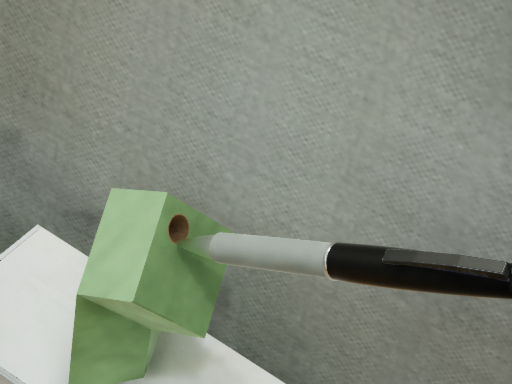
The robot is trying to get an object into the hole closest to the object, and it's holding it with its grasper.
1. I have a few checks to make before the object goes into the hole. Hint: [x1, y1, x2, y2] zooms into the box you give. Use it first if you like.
[140, 210, 250, 320]
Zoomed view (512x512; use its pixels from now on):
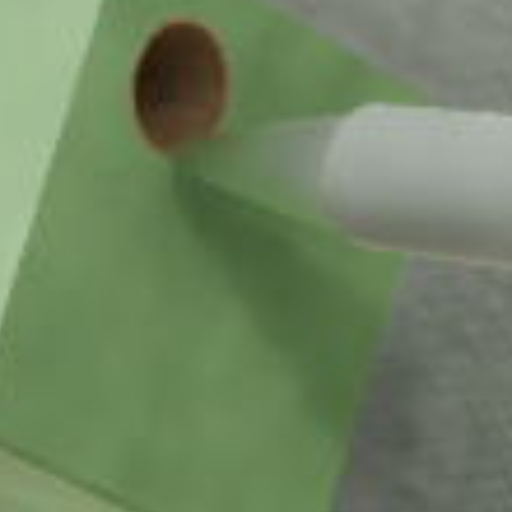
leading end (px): (179, 153)
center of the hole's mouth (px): (179, 88)
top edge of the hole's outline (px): (186, 21)
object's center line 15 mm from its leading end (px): (329, 171)
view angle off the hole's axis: 47°
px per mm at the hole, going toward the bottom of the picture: 13.4
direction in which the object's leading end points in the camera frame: [-0.76, -0.06, 0.64]
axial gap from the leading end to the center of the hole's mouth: 2.5 mm
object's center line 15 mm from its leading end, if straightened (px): (330, 169)

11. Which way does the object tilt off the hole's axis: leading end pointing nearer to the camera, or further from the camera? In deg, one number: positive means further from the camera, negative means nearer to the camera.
0

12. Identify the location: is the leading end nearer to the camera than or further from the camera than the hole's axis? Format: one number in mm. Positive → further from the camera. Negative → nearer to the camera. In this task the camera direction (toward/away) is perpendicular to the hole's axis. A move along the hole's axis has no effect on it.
-2.0

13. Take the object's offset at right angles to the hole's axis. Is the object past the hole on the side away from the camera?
No
